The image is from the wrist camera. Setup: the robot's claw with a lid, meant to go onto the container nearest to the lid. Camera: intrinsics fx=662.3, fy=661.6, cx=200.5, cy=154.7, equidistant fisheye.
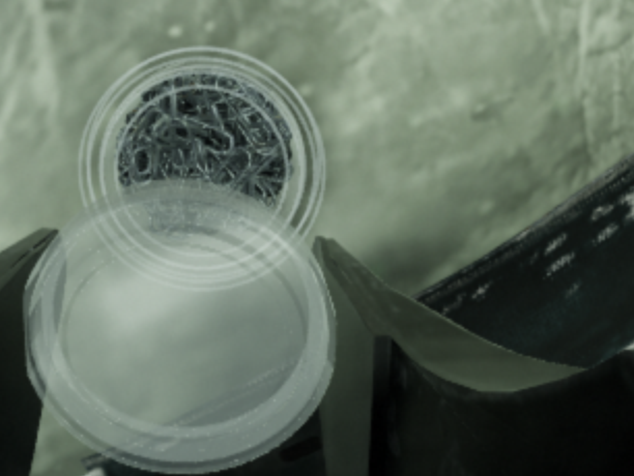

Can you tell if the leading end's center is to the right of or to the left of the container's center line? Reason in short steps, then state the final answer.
Leading end at (179, 322), container at (201, 173)
Gap along the axis ≈ 32.9 mm
Pushed straight on, it lands at (189, 269)
Its miss has a component of 12.2 px to the left
Scale that way ≈ 4.18 px/mm
Offset = 12.2 / 4.18 = 2.9 mm
Answer: left
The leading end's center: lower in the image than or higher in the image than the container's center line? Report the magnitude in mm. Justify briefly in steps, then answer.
Leading end at (179, 322), container at (201, 173)
Gap along the axis ≈ 32.9 mm
Pushed straight on, it lands at (189, 269)
Its miss has a component of 96.2 px toward the bottom of the picture
Scale that way ≈ 4.04 px/mm
Offset = 96.2 / 4.04 = 23.8 mm
Answer: 23.8 mm lower
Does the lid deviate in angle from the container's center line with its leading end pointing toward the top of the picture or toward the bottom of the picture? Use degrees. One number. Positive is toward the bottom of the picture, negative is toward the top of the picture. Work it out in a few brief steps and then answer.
Leading end at (179, 322)
10 mm back along its center line: (176, 346)
If it were straight, that would be at (176, 343)
The difference has a component of 3.1 px toward the bottom of the picture
At about 4.89 px/mm, that's 3.1 / 4.89 = 0.6 mm
Its back end leans asin(0.6 / 10) = 3° that way, so its leading end points toward the top of the picture
Answer: -3
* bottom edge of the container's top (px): (201, 272)
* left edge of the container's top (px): (98, 172)
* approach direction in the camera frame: [0.04, -0.15, 0.99]
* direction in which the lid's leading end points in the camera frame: [0.04, -0.21, 0.98]
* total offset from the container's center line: 24.0 mm
